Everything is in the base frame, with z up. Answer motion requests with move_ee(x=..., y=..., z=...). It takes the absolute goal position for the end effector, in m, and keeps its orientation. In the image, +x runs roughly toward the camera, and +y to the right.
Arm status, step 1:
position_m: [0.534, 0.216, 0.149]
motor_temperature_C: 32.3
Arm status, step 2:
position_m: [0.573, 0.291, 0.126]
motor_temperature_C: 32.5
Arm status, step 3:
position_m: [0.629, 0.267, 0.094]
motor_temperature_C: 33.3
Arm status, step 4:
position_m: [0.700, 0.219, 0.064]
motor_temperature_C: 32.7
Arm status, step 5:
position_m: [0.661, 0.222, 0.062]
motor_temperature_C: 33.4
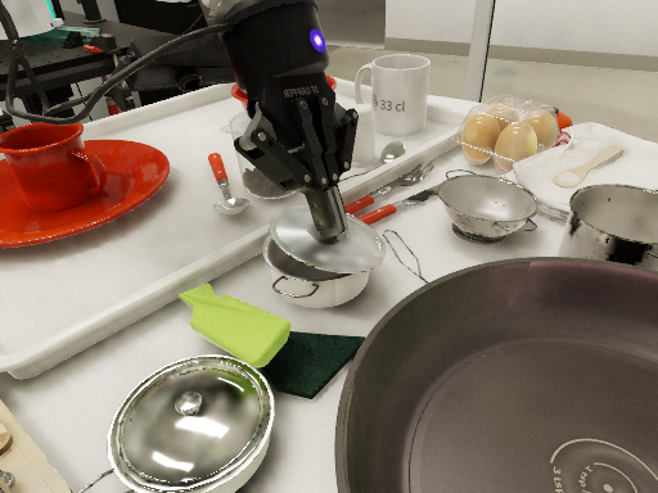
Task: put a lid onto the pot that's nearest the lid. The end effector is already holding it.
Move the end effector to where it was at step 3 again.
move_ee(x=0.629, y=0.267, z=0.094)
